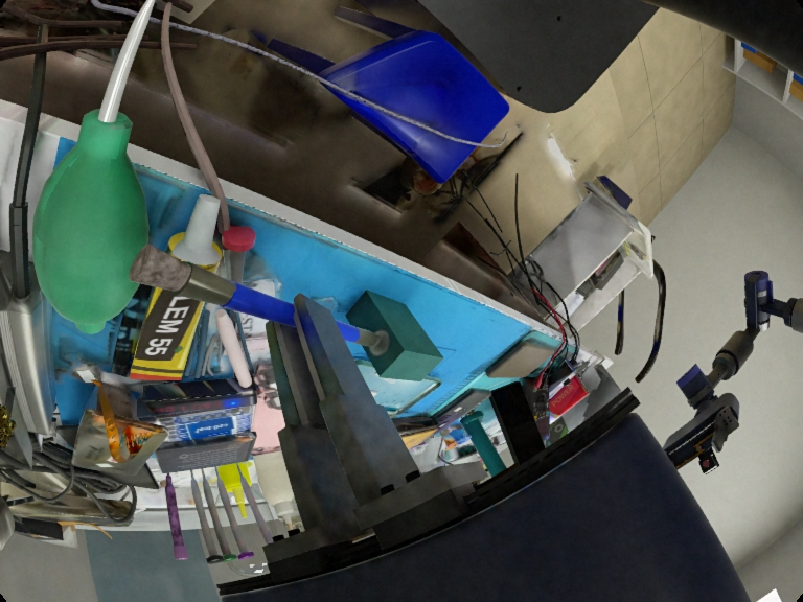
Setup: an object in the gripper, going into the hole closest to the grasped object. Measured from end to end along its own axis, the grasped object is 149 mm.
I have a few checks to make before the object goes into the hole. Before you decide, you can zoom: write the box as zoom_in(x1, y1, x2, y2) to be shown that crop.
zoom_in(310, 280, 420, 390)
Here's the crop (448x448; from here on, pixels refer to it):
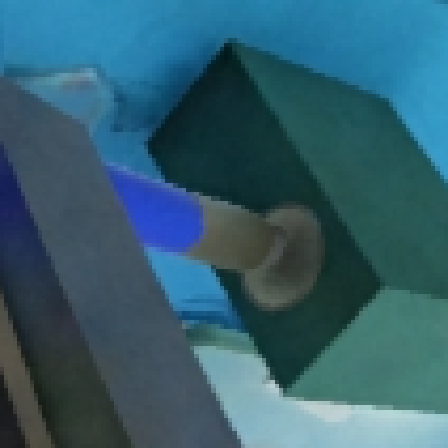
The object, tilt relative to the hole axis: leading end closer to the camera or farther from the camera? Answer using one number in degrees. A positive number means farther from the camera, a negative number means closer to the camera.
+18
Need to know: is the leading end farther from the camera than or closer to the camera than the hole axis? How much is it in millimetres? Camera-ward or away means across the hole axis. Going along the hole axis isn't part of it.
2.1 mm farther
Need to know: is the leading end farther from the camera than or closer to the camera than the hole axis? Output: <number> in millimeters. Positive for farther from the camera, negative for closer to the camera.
+2.1
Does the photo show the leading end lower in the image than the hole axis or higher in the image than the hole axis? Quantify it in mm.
0.8 mm higher
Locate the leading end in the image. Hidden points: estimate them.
(263,247)
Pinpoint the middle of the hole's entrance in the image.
(280,256)
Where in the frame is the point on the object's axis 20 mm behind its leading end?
(200,229)
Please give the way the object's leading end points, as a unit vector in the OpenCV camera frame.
[0.36, 0.23, 0.90]
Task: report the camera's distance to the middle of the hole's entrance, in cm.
20.7 cm
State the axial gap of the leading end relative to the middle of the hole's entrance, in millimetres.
1.8
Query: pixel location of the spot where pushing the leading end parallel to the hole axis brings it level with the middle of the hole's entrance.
(271,249)
